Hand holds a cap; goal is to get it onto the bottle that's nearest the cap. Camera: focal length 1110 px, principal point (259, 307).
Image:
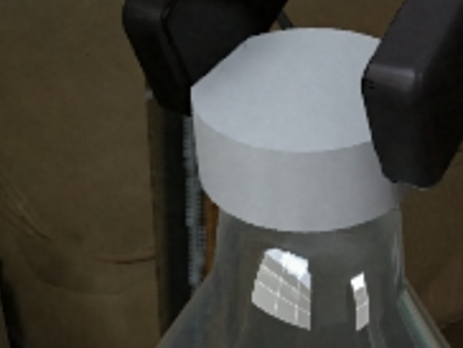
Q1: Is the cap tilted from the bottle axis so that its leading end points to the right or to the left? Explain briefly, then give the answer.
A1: Leading end at (308, 163)
10 mm back along its center line: (307, 99)
If it were straight, that would be at (311, 94)
The difference has a component of 3.8 px to the left
At about 7.79 px/mm, that's 3.8 / 7.79 = 0.5 mm
Its rear end leans asin(0.5 / 10) = 3° that way, so its leading end points to the right
Answer: Right
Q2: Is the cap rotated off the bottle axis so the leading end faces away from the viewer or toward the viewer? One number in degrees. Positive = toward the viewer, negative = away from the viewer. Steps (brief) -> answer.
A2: Leading end at (308, 163)
10 mm back along its center line: (307, 99)
If it were straight, that would be at (311, 94)
The difference has a component of 3.8 px toward the viewer
At about 3.38 px/mm, that's 3.8 / 3.38 = 1.1 mm
Its rear end leans asin(1.1 / 10) = 6° that way, so its leading end points away from the viewer
Answer: -6
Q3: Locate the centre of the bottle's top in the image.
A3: (310, 208)
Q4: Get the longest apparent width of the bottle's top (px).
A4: 184
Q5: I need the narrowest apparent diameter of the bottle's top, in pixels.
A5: 94
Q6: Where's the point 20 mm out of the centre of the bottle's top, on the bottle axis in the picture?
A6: (315, 73)
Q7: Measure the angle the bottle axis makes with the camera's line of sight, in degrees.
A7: 59
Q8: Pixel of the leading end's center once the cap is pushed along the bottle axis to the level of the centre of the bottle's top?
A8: (307, 209)
